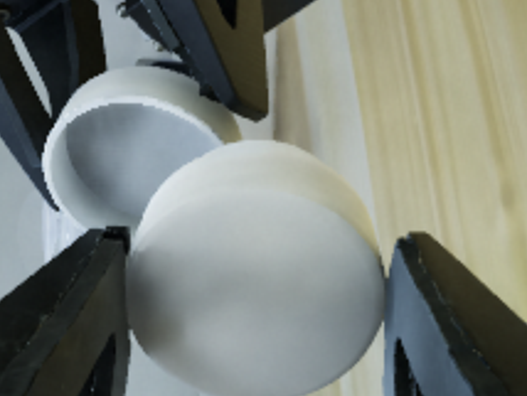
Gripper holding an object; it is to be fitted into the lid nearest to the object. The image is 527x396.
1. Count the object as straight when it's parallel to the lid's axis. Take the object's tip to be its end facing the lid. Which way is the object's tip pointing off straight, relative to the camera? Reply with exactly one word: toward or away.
away

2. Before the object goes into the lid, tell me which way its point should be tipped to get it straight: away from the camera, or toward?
Toward

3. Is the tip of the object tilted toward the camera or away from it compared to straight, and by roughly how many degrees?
Away from the camera, 14°

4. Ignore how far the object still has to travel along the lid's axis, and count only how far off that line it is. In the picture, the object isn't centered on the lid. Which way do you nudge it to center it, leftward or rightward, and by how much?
Leftward, 20.1 mm

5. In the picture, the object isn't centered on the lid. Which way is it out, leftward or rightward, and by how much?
Rightward, 20.1 mm
